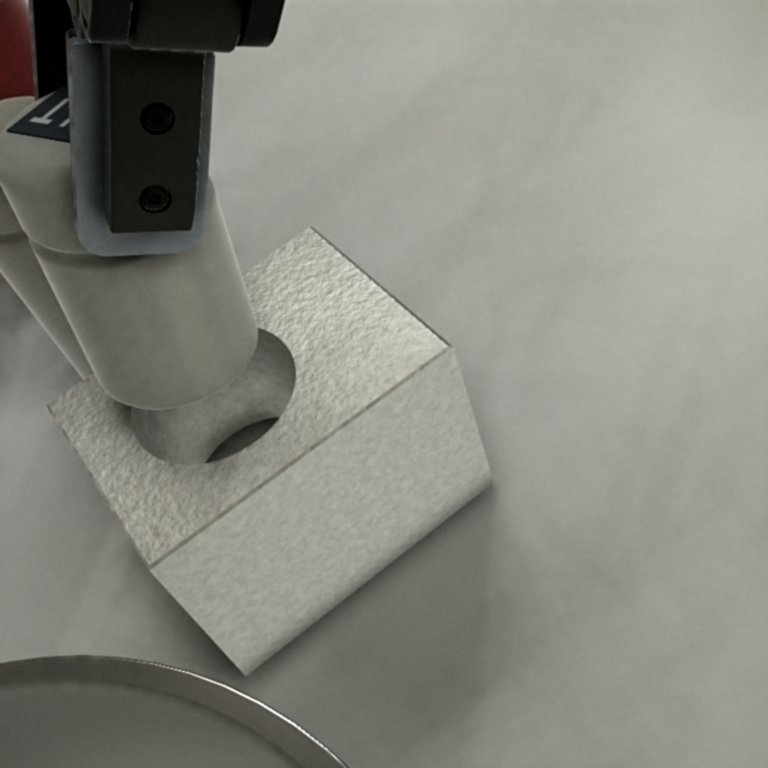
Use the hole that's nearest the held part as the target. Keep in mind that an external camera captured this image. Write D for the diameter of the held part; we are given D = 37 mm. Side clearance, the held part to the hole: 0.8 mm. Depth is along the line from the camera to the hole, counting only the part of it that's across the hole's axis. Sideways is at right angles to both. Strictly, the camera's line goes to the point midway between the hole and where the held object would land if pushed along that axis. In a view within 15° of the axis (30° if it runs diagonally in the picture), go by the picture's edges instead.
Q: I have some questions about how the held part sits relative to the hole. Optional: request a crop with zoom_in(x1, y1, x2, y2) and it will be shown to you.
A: zoom_in(0, 190, 390, 580)
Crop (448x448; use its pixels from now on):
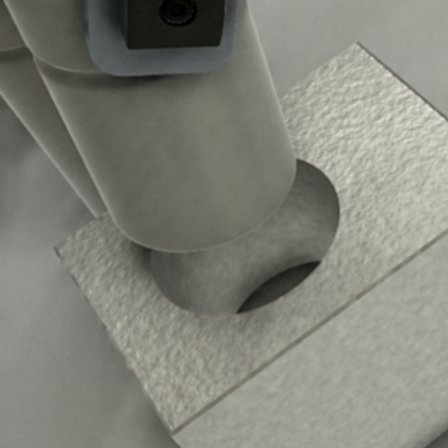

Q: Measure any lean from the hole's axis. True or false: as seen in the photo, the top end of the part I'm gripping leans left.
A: False

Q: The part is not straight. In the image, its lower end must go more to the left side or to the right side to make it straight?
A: right

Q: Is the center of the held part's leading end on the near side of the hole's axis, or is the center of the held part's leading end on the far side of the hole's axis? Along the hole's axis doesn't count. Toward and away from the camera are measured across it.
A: far side

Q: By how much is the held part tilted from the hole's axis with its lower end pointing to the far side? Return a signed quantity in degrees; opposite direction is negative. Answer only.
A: -2

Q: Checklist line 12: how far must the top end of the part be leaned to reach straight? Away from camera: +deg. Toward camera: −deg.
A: -2°

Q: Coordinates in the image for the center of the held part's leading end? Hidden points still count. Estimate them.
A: [206, 189]

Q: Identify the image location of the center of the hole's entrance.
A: [244, 231]

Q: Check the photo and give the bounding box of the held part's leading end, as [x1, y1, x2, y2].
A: [116, 128, 296, 256]

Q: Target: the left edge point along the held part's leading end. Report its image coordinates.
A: [120, 229]

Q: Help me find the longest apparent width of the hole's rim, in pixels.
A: 203

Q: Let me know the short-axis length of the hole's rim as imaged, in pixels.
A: 142

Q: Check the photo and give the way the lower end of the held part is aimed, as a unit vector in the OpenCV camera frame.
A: [0.14, 0.70, 0.70]

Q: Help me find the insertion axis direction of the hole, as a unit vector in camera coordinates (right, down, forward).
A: [0.24, 0.61, 0.75]

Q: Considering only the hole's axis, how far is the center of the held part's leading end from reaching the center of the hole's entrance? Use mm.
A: 4.1 mm

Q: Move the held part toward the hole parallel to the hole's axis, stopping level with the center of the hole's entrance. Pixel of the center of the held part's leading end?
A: [215, 202]
